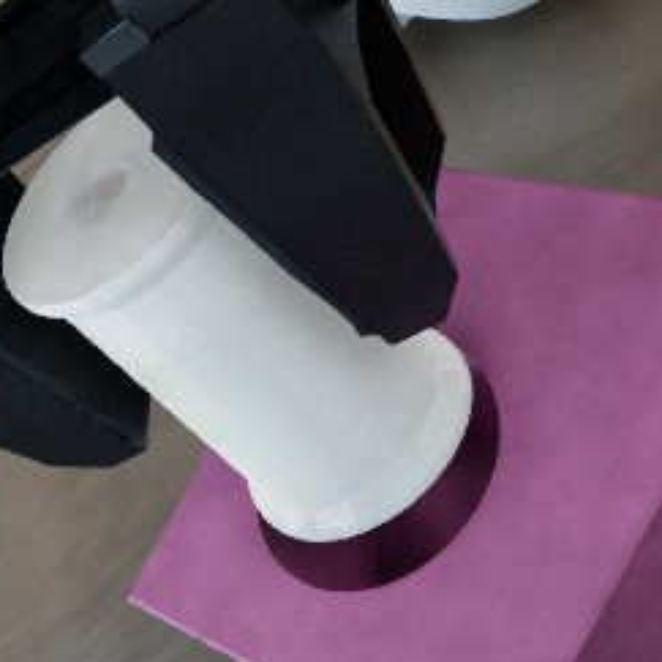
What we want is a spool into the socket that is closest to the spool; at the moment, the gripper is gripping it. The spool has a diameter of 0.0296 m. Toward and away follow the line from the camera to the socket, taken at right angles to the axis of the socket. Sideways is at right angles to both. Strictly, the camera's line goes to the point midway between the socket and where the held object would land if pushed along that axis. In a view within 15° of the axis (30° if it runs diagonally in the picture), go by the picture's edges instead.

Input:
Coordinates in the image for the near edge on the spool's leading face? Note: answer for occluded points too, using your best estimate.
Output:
(432, 486)
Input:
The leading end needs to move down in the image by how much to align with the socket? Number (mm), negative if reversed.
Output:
+1.8
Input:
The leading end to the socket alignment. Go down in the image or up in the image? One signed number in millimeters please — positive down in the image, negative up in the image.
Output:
+1.8
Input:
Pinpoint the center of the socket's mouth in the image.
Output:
(370, 462)
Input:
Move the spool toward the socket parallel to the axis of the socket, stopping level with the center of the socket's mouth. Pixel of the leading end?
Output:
(369, 442)
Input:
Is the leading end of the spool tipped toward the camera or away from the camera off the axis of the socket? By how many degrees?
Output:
6° toward
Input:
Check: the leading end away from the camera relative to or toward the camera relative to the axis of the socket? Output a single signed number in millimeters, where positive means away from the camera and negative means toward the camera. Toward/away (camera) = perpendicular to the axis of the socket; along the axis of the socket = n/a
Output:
+2.1
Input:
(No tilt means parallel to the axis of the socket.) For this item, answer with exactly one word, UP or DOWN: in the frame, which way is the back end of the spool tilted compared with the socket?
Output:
UP
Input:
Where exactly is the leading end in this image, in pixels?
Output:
(358, 434)
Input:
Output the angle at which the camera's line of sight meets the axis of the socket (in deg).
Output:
40
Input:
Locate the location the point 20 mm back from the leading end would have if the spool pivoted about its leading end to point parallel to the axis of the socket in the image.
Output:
(263, 362)
